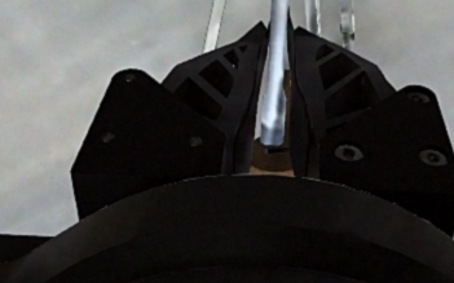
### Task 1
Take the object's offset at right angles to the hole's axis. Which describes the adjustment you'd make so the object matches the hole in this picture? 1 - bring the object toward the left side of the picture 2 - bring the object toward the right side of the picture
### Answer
2

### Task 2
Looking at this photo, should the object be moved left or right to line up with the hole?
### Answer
It should be moved right.

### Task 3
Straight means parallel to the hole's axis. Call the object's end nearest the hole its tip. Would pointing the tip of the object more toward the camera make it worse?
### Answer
No

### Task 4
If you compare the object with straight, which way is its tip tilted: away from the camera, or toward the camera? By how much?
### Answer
Away from the camera, 6 degrees

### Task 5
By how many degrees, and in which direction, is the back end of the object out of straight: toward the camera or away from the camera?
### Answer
6°, toward the camera

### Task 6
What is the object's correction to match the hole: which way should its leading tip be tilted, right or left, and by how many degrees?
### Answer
Right, 8 degrees

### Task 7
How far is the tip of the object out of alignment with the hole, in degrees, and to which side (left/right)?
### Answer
8 degrees, left

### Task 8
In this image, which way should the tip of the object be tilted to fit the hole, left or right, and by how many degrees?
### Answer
Right, 8 degrees
